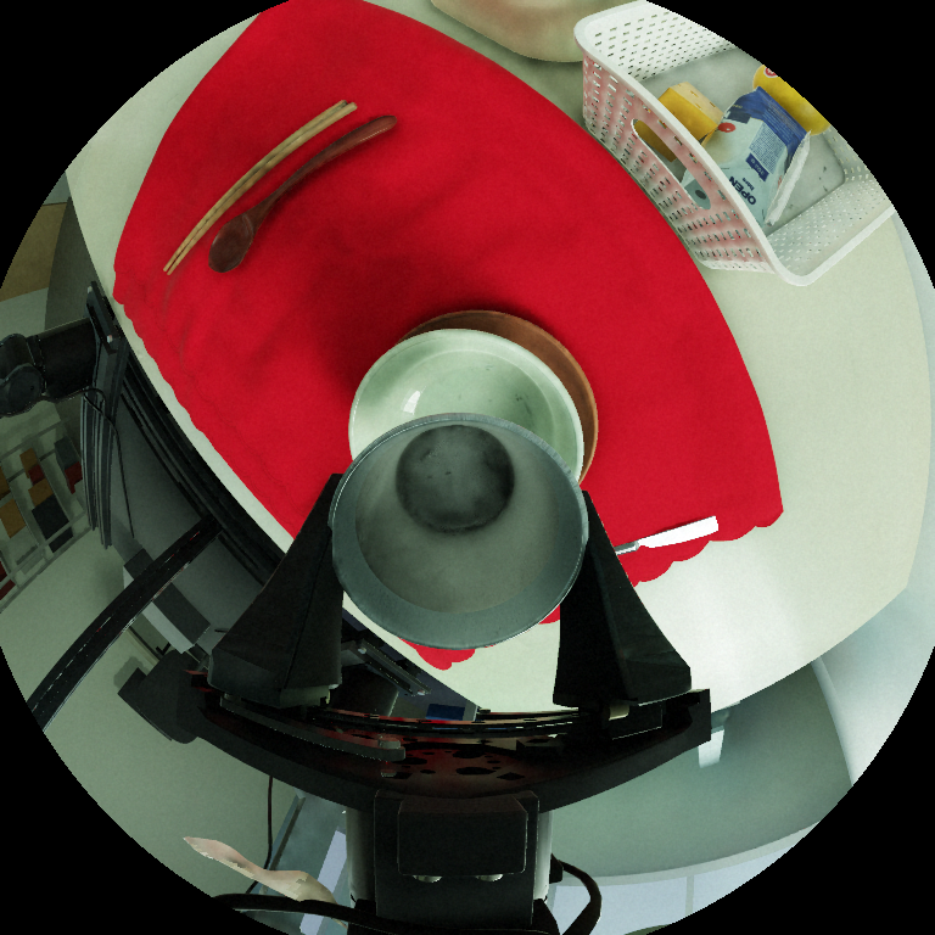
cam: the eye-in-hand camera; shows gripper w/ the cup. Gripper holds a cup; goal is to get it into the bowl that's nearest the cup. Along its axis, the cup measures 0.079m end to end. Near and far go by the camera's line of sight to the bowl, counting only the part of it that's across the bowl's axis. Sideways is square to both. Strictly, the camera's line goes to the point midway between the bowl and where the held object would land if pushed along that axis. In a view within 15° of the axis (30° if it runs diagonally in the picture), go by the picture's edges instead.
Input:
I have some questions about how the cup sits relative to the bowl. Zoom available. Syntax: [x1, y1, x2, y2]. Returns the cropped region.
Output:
[270, 170, 730, 630]
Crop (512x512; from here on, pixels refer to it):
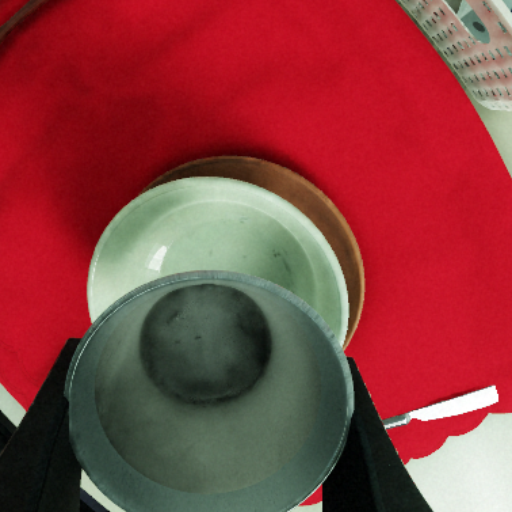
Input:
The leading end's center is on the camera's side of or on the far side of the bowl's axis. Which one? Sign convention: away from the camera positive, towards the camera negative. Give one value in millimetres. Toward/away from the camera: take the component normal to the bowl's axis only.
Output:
+7.2
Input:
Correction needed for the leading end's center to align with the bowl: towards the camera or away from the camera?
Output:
towards
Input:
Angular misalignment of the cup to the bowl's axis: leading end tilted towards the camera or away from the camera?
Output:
away
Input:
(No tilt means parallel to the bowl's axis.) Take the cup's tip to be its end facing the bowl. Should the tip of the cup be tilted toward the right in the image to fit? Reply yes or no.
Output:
yes
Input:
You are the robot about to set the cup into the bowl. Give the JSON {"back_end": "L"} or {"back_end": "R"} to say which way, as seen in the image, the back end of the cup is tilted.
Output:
{"back_end": "R"}
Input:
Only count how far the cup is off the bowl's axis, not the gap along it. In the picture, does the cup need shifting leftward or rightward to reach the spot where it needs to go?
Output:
It needs shifting leftward.
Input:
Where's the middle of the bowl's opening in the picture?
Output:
[209, 318]
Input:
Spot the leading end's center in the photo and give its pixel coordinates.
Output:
[205, 344]
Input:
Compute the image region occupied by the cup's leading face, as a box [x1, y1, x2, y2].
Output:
[142, 281, 268, 403]
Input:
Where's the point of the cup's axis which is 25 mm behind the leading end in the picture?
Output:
[206, 361]
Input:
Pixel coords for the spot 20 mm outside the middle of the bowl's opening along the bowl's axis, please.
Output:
[198, 337]
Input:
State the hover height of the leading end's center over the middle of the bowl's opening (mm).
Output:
11.0
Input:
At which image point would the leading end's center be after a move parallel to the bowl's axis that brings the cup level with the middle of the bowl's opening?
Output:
[210, 333]
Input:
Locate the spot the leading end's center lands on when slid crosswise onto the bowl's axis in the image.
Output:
[203, 328]
